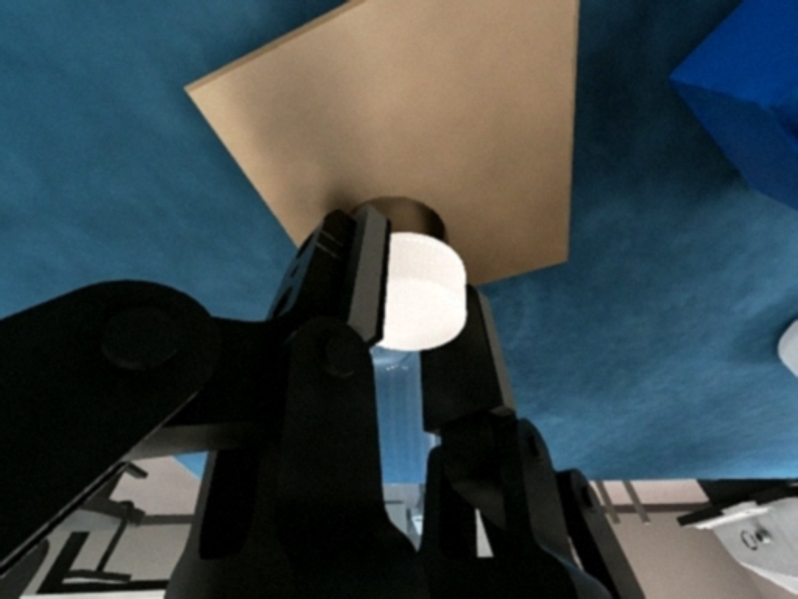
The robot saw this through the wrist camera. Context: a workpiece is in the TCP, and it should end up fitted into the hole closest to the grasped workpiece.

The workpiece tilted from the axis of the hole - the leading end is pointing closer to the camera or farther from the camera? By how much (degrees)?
Closer, 7°
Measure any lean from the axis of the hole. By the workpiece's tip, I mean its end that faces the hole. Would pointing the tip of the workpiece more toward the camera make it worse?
Yes
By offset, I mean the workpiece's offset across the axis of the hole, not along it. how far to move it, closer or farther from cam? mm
closer, 3.1 mm
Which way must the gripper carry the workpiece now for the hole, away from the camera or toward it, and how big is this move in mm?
Toward the camera, 3.1 mm.
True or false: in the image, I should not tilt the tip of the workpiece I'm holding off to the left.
False
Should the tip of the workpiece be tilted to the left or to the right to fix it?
The tip should be tilted to the left.
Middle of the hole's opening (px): [392, 249]
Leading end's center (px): [406, 277]
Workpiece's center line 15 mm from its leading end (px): [403, 322]
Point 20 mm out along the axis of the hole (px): [393, 297]
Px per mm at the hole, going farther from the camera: 2.8
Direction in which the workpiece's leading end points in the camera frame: [0.08, -0.78, 0.62]
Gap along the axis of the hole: 9.2 mm
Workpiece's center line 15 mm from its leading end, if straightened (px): [409, 317]
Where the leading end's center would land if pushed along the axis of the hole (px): [405, 257]
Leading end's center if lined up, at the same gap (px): [393, 269]
